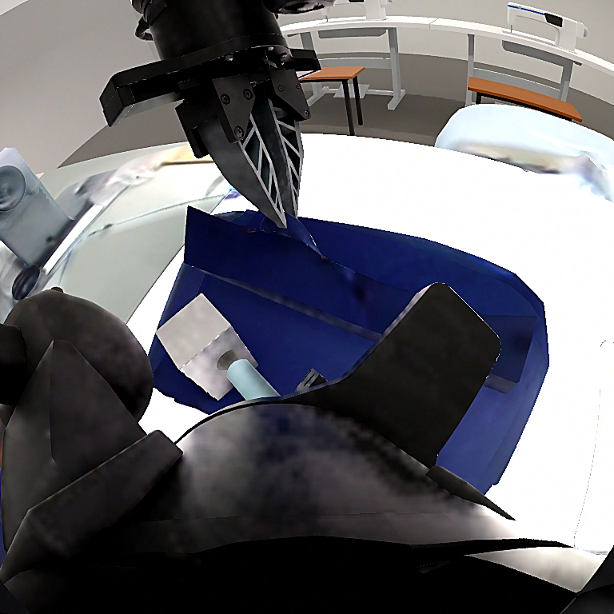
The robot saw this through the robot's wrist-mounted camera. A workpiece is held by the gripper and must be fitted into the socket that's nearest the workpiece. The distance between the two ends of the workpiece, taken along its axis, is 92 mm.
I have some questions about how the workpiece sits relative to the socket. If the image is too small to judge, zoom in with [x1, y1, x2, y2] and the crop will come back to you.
[190, 330, 290, 430]
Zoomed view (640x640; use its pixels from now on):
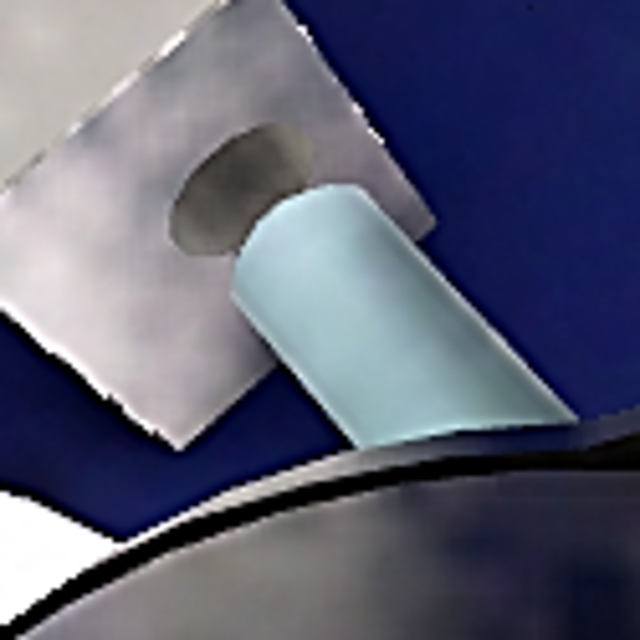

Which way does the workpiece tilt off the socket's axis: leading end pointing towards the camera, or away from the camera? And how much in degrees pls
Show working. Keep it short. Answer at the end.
Leading end at (290, 234)
20 mm back along its center line: (401, 364)
If it were straight, that would be at (405, 364)
The difference has a component of 3.0 px towards the camera
At about 4.68 px/mm, that's 3.0 / 4.68 = 0.6 mm
Its tail end leans asin(0.6 / 20) = 2° that way, so its leading end points away from the camera
Answer: away, 2°

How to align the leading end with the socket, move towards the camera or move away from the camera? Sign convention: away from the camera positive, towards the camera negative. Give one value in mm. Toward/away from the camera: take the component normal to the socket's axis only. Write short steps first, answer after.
Leading end at (290, 234), socket at (243, 191)
Gap along the axis ≈ 9.3 mm
Pushed straight in, it lands at (241, 177)
Its miss has a component of 11.9 px towards the camera
Scale that way ≈ 5.3 px/mm
Offset = 11.9 / 5.3 = 2.2 mm
Answer: 2.2

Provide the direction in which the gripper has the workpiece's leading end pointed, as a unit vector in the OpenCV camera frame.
[-0.66, -0.53, 0.53]

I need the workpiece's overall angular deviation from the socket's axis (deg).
2°
